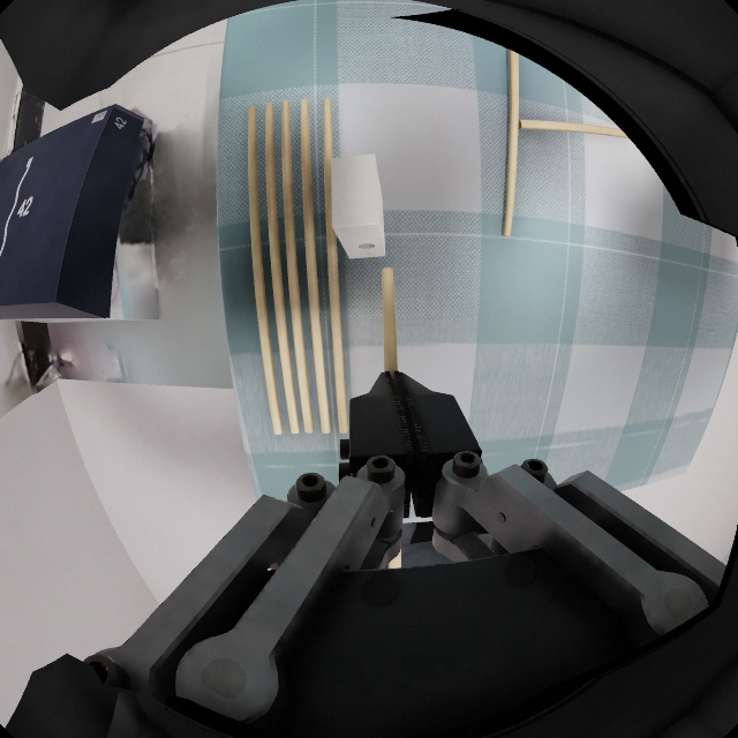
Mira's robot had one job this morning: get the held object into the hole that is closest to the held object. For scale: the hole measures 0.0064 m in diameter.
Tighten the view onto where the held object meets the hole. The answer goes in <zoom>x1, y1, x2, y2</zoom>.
<zoom>290, 210, 460, 380</zoom>
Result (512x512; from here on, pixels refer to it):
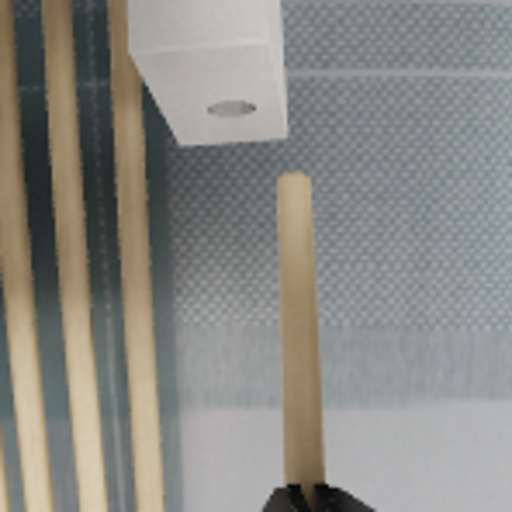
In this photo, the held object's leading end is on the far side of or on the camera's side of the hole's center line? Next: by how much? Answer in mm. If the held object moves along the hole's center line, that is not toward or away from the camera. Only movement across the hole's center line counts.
4.4 mm to the camera's side
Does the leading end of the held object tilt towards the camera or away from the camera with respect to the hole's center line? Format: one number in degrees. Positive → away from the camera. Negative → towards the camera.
-1
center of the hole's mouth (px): (231, 109)
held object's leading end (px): (293, 174)
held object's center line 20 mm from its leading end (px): (299, 332)
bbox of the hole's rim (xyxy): [207, 100, 256, 117]
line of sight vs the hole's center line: 71°
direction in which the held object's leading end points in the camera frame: [-0.03, -1.00, -0.04]
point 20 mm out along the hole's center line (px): (238, 256)
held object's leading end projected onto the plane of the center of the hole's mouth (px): (289, 95)
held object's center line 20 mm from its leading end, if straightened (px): (301, 332)
